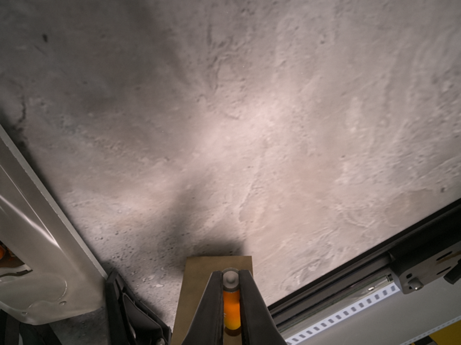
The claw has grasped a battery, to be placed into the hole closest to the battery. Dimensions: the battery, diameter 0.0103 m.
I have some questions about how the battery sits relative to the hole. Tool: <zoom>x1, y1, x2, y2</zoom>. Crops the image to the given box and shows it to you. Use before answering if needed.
<zoom>180, 245, 280, 345</zoom>
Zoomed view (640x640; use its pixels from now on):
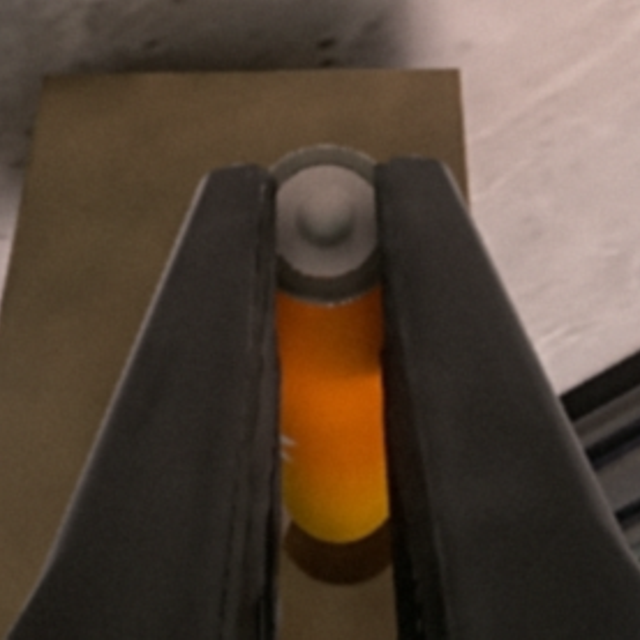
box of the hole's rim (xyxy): [272, 425, 414, 585]
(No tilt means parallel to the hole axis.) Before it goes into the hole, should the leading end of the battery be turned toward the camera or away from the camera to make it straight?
toward
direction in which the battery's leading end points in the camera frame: [0.03, 0.78, 0.62]
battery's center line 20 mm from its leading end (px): [333, 371]
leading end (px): [339, 473]
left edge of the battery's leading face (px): [276, 480]
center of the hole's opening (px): [342, 502]
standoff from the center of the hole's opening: 4.3 mm
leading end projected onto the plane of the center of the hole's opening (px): [341, 495]
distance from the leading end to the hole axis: 0.5 mm
